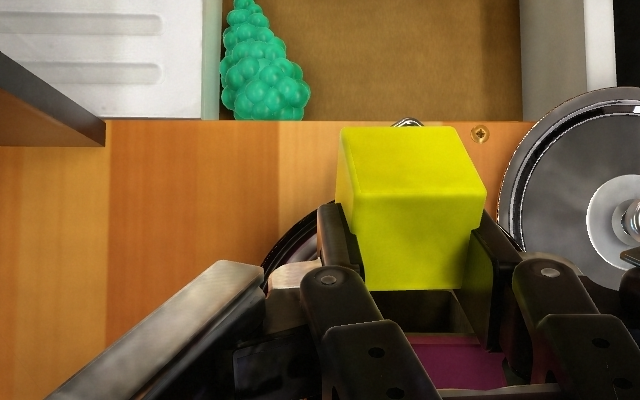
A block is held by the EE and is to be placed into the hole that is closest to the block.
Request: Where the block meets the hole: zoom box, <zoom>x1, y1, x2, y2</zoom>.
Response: <zoom>290, 20, 640, 370</zoom>
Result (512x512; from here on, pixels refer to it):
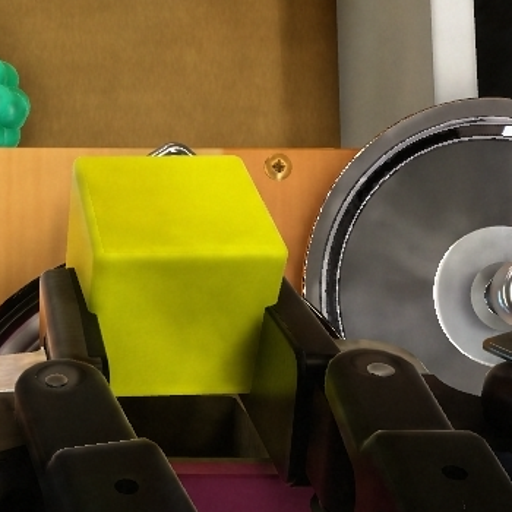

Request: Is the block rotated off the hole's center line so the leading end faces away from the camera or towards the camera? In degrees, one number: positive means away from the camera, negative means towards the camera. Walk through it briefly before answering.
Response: If it were straight, the block would be seen about 75° from end-on
It's seen about 51° from end-on
Its back end leans 75 - 51 = 24° towards the camera, so its leading end points away from the camera
So: 24

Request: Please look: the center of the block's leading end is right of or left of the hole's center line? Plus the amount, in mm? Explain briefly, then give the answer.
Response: Leading end at (154, 340), hole at (168, 423)
Gap along the axis ≈ 17.4 mm
Pushed straight in, it lands at (150, 435)
Its miss has a component of 17.2 px left
Scale that way ≈ 5.57 px/mm
Offset = 17.2 / 5.57 = 3.1 mm
So: 3.1 mm left

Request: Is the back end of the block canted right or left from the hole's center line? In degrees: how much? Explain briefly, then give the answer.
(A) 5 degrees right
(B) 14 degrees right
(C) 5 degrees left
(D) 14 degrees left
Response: Leading end at (154, 340)
20 mm back along its center line: (168, 246)
If it were straight, that would be at (159, 227)
The difference has a component of 9.6 px right
At about 6.05 px/mm, that's 9.6 / 6.05 = 1.6 mm
Its back end leans asin(1.6 / 20) = 5° that way, so its leading end points left
So: A

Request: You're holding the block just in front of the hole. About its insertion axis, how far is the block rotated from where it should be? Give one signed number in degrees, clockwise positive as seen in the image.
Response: -4°

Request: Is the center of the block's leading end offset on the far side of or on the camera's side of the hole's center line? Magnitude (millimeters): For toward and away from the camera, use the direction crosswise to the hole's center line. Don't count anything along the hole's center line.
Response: 6.8 mm to the camera's side

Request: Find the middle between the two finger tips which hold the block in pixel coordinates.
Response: (156, 309)

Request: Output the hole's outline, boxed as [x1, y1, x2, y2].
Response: [76, 394, 276, 458]

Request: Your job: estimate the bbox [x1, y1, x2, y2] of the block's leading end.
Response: [62, 288, 258, 401]

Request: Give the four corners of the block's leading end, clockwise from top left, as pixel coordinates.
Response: (62, 291), (216, 288), (258, 396), (81, 401)

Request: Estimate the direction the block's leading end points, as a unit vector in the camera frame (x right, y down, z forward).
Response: [-0.05, 0.81, 0.58]

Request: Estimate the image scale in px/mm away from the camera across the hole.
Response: 1.9

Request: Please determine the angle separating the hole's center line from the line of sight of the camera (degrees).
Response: 70
